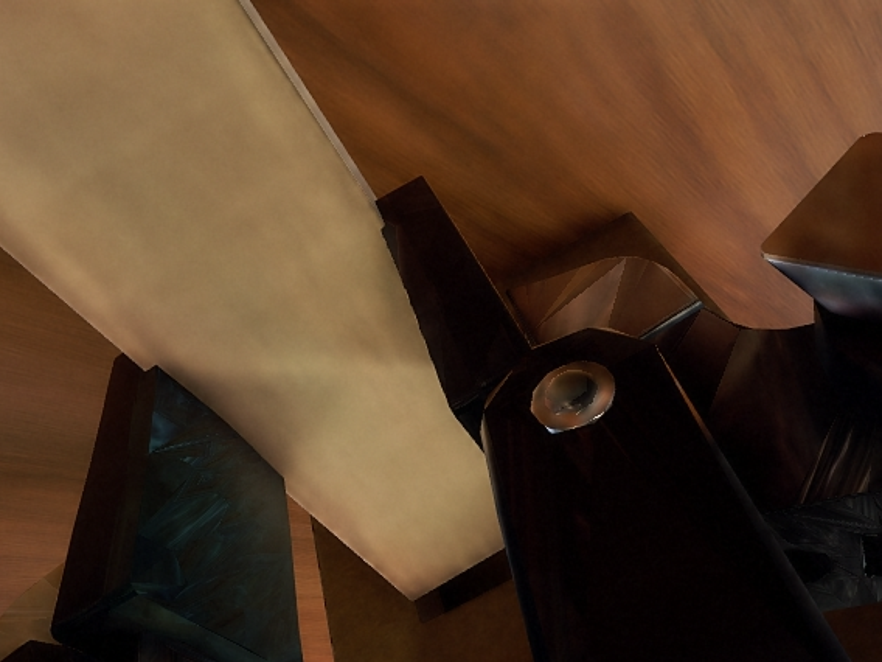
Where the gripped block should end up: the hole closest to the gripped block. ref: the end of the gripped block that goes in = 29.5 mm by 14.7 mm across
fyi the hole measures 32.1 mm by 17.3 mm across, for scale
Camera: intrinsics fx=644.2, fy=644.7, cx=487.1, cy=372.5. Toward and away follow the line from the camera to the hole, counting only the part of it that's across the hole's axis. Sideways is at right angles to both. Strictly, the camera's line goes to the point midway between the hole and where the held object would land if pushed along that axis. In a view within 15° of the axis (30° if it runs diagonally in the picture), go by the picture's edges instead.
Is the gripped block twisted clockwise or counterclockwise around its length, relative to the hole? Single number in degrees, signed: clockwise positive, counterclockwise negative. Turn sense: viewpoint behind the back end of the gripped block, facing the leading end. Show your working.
Across its leading end, its midline runs from (403, 567) to (554, 477)
Matched to the hole, that would run from (403, 564) to (555, 480)
So it's rolled about 3° counterclockwise
Final answer: -3
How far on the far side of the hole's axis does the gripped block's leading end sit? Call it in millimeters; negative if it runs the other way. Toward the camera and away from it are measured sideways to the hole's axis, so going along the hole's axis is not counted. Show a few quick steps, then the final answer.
Leading end at (478, 522), hole at (491, 534)
Gap along the axis ≈ 2.3 mm
Pushed straight in, it lands at (483, 528)
Its miss has a component of 10.1 px to the far side
Scale that way ≈ 5.19 px/mm
Offset = 10.1 / 5.19 = 1.9 mm
Final answer: 1.9
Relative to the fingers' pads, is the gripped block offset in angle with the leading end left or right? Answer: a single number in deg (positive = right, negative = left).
1
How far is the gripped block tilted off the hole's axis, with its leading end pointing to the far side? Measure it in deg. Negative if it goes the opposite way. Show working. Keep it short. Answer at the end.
If it were straight, the gripped block would be seen about 32° from end-on
It's seen about 41° from end-on
Its back end leans 41 - 32 = 9° to the far side, so its leading end points to the near side
Final answer: -9
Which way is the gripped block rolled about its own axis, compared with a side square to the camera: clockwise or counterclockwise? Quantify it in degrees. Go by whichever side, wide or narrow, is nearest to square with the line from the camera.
15 degrees clockwise
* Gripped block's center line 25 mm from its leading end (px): (402, 435)
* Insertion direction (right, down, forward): [0.35, 0.57, 0.74]
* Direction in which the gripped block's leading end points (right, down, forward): [0.43, 0.65, 0.63]
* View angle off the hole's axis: 30 degrees
